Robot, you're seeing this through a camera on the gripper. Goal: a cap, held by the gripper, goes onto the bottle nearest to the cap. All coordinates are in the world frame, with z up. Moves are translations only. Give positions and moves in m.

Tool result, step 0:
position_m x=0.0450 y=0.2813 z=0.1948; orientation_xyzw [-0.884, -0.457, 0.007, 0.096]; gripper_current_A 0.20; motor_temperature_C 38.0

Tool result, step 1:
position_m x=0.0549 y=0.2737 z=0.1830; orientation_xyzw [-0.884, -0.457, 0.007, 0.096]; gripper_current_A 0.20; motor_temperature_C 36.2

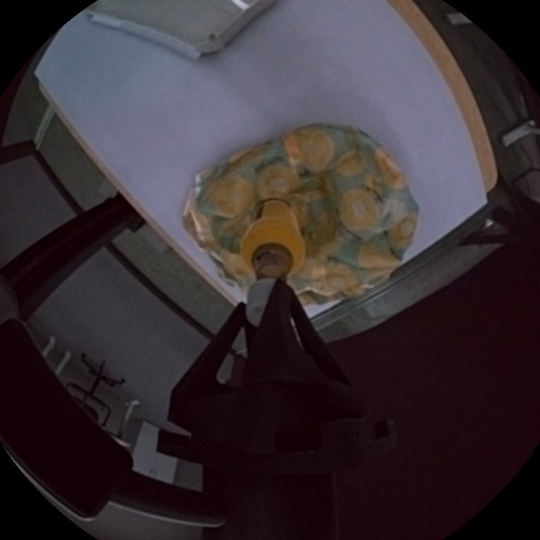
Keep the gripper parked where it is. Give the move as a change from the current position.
x=0.0000 y=0.0000 z=0.0000

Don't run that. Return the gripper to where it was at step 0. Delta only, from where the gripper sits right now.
x=-0.0099 y=0.0076 z=0.0118

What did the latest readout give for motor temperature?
36.2 C

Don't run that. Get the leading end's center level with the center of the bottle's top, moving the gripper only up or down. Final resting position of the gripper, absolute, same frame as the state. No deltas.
x=0.0549 y=0.2737 z=0.1619
